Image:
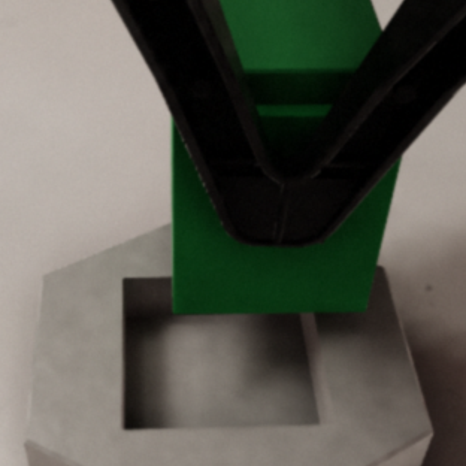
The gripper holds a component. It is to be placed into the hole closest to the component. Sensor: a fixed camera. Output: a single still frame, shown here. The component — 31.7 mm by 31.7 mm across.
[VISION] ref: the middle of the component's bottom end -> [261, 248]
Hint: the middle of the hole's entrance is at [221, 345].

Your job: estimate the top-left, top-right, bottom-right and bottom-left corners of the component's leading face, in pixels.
[170, 192], [338, 190], [366, 312], [172, 314]
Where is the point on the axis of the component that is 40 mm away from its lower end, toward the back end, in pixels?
[281, 41]
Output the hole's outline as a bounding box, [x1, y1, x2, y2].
[121, 273, 335, 429]
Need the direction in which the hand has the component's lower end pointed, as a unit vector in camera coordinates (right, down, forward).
[0.01, 0.69, 0.73]
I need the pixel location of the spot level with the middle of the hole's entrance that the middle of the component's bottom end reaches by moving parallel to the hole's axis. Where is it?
[259, 271]
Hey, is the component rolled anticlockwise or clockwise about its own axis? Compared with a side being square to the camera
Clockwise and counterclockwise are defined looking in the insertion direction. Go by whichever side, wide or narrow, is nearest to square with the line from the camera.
Anticlockwise
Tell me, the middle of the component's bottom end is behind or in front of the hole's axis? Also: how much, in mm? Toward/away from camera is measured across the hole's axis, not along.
Behind, 18 mm
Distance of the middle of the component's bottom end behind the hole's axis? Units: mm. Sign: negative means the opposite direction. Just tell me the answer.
18
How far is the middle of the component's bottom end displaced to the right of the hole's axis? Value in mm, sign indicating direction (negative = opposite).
5
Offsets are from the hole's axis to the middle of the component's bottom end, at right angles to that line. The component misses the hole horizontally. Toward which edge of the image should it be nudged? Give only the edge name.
left
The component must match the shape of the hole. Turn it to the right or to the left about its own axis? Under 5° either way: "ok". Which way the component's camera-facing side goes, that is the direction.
ok
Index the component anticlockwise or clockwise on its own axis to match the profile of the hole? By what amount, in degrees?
Anticlockwise, 1.3°
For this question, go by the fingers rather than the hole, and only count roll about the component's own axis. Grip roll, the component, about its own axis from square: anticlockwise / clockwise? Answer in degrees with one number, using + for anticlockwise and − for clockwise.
0.2
